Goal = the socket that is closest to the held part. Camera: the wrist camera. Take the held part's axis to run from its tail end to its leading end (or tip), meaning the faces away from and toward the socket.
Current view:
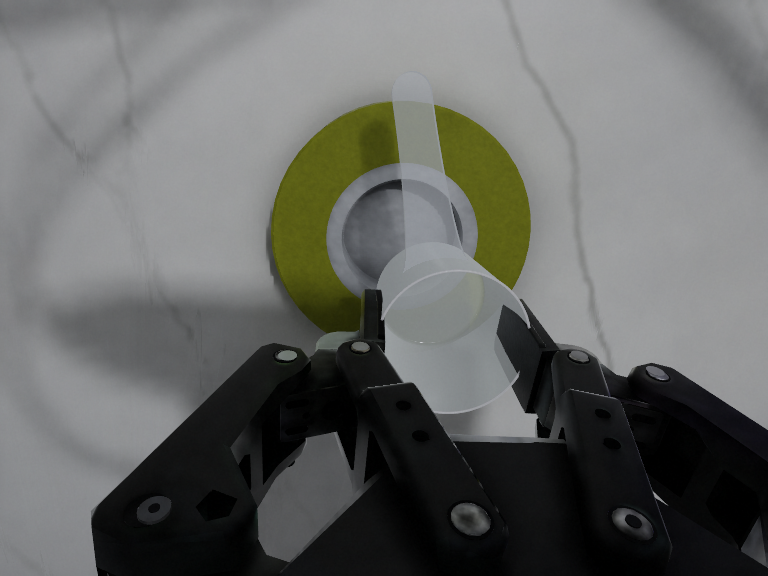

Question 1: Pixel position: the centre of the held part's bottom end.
(430, 294)
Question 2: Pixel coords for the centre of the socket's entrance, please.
(402, 240)
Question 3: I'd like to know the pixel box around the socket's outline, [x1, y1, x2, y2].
[341, 179, 462, 296]
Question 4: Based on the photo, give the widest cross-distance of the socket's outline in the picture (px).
122 px
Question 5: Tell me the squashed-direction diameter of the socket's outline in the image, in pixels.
116 px
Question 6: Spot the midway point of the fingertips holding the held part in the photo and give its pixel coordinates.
(438, 314)
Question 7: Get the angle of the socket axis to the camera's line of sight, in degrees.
17°
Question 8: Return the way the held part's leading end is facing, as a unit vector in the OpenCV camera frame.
[-0.05, -0.30, 0.95]
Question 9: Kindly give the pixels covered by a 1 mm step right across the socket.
2.5
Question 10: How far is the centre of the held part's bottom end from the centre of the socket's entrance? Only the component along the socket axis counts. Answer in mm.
12.0 mm
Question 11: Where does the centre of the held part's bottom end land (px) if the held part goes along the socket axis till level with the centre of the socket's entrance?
(426, 283)
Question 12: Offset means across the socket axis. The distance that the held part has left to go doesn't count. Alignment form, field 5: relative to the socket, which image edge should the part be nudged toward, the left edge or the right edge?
Left edge
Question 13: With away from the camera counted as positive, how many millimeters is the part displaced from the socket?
21.2 mm
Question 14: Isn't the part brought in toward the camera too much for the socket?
No
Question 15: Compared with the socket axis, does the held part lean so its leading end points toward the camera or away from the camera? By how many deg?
Away, 4°
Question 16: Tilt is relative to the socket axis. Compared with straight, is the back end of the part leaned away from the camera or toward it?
Toward the camera
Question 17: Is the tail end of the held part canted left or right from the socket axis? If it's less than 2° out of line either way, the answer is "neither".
neither
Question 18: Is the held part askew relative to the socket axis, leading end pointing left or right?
Left
